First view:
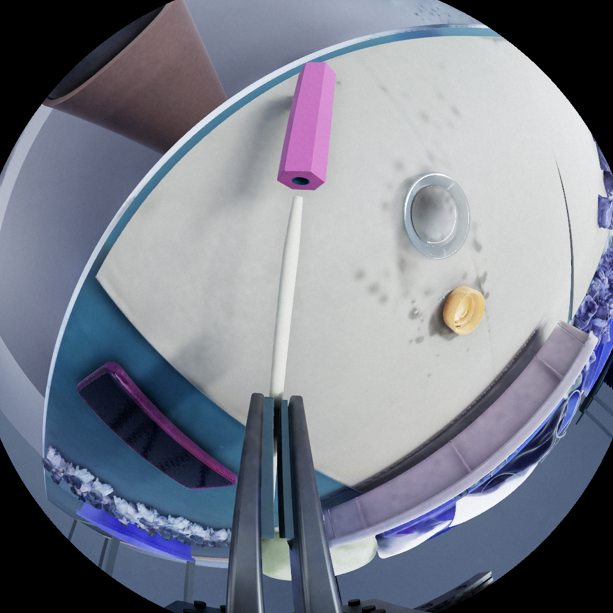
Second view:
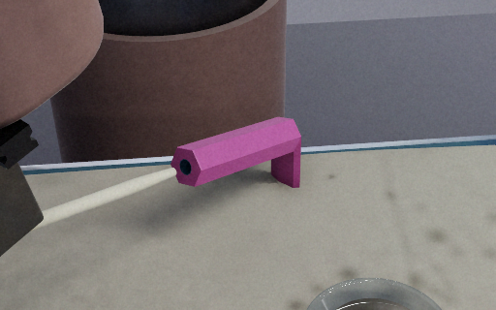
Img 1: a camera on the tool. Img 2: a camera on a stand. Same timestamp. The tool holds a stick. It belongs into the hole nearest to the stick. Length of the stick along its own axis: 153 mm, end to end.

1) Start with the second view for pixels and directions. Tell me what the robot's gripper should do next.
It's lined up and straight, so push it straight in.
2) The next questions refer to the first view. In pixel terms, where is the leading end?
(298, 196)
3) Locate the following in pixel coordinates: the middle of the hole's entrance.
(300, 181)
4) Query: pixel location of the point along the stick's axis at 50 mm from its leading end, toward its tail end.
(280, 351)
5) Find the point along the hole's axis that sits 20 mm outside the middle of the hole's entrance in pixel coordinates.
(293, 238)
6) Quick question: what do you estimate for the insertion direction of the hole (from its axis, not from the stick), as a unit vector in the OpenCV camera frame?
[0.11, -0.99, -0.07]
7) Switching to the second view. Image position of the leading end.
(174, 171)
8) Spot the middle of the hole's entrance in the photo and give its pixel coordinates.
(185, 167)
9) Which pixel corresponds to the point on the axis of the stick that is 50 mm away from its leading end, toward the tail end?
(61, 212)
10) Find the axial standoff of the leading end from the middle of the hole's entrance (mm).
5.6 mm
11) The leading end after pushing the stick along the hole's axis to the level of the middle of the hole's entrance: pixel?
(185, 167)
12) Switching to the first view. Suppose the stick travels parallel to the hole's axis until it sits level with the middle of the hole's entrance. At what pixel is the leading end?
(300, 181)
